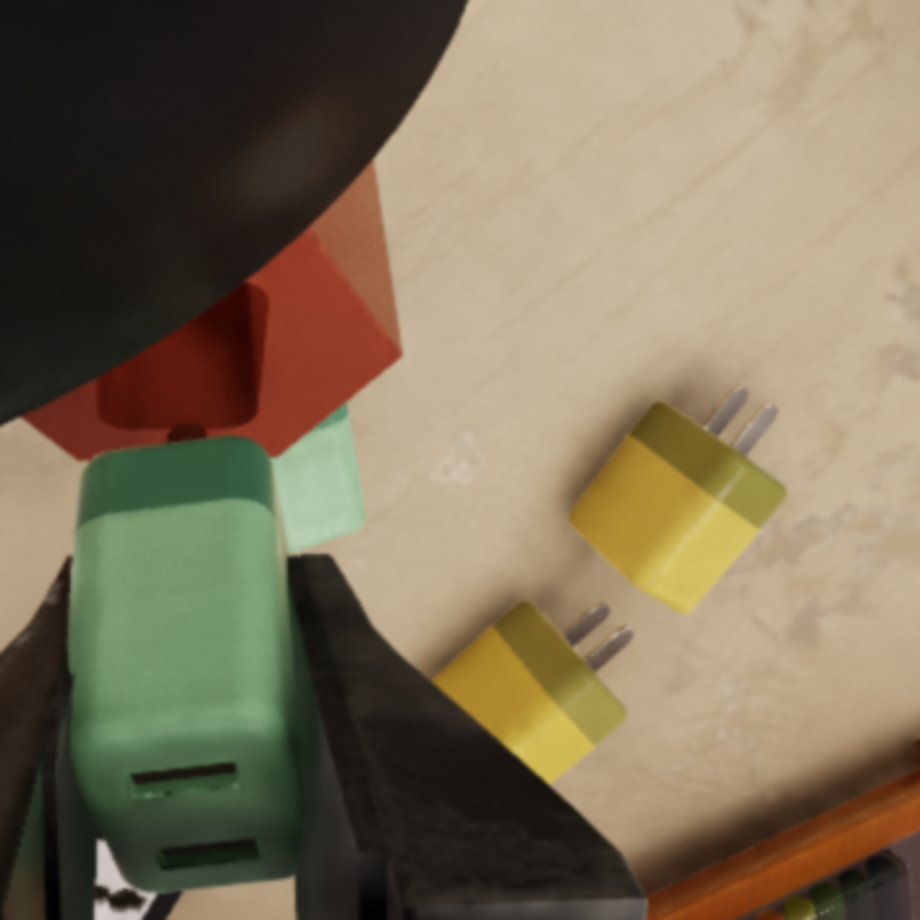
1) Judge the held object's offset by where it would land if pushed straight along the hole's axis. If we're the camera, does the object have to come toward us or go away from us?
toward us
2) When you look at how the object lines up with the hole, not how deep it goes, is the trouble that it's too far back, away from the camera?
Yes
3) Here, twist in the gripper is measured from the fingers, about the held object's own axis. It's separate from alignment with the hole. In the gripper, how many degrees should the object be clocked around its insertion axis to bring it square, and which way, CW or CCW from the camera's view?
8.9° CW
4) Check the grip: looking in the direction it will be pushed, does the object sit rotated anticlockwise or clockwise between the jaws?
It sits rotated anticlockwise between the jaws.
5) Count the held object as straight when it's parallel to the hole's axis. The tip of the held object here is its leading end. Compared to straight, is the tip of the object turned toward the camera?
No
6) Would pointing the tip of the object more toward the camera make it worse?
No
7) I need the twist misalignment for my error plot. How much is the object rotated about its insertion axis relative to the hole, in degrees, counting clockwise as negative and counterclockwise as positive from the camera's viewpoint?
10.5°
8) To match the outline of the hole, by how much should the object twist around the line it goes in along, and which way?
Clockwise, 10.5°.
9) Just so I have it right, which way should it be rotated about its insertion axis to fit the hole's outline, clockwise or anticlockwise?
Clockwise
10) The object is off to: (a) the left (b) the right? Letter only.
b
